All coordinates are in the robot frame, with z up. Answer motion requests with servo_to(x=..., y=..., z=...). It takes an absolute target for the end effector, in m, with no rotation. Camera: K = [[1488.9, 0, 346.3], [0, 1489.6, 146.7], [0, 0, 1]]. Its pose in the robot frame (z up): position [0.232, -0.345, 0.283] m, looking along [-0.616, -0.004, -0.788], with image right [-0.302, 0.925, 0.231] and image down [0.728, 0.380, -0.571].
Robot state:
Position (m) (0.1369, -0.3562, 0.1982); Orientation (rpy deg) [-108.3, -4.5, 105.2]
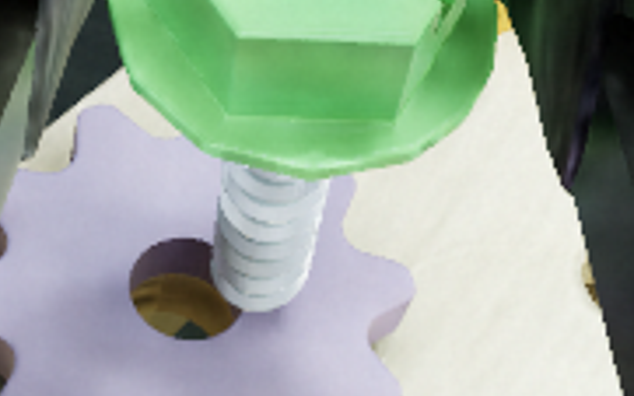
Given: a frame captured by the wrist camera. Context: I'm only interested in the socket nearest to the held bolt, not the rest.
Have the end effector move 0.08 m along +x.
servo_to(x=0.2169, y=-0.3562, z=0.1982)
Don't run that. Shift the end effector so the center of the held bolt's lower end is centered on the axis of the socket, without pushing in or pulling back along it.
servo_to(x=0.1407, y=-0.3629, z=0.1982)
